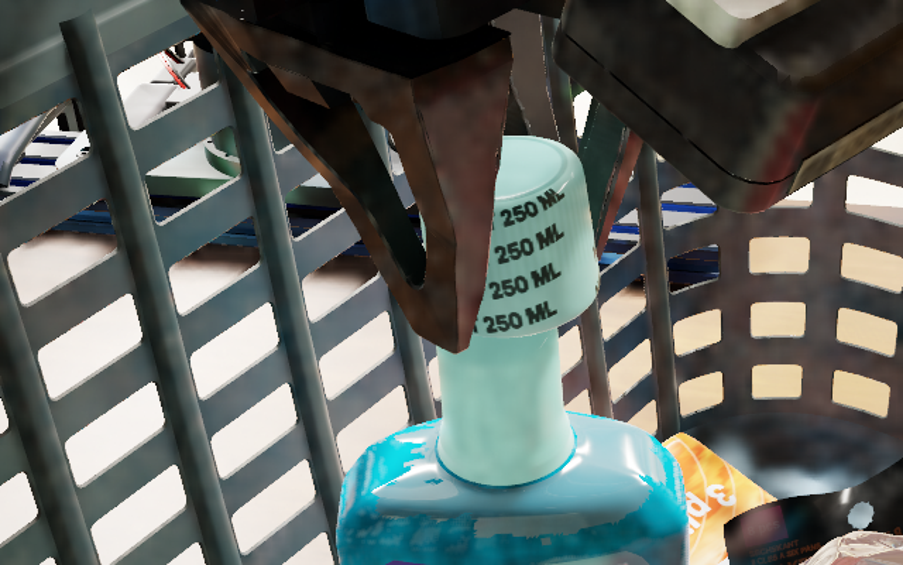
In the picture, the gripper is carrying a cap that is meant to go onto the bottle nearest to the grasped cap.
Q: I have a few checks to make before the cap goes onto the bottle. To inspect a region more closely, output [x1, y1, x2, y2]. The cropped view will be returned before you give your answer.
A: [430, 180, 700, 450]
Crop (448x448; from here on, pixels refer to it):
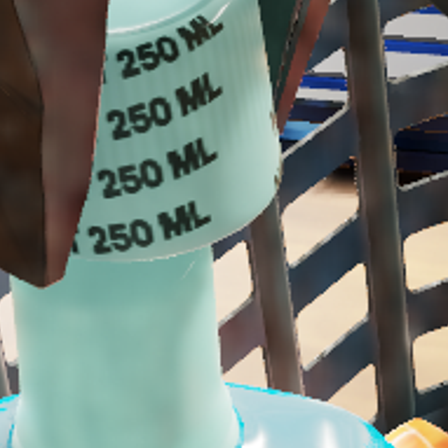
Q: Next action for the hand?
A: Tilt the cap's top 3° right and 2° towards the camera, pivoting on its bottom. Move the cap 4.5 mm left and 1.8 mm towards the camera. Then push it straight on.
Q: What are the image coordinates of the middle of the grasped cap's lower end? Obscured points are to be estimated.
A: [143, 192]
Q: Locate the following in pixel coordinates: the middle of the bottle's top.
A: [109, 242]
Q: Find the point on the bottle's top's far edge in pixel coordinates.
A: [105, 186]
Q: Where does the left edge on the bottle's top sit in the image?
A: [8, 250]
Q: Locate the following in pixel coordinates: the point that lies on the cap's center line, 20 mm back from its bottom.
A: [122, 46]
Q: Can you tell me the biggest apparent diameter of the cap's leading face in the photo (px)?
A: 279 px
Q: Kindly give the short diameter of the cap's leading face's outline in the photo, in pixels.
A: 145 px
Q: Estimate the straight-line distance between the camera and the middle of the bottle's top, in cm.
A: 32.8 cm
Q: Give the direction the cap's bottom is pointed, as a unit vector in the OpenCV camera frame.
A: [0.14, 0.85, 0.51]
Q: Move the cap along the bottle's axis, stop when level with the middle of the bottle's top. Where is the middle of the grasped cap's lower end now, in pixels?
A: [145, 231]
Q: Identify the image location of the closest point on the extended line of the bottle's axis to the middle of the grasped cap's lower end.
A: [105, 203]
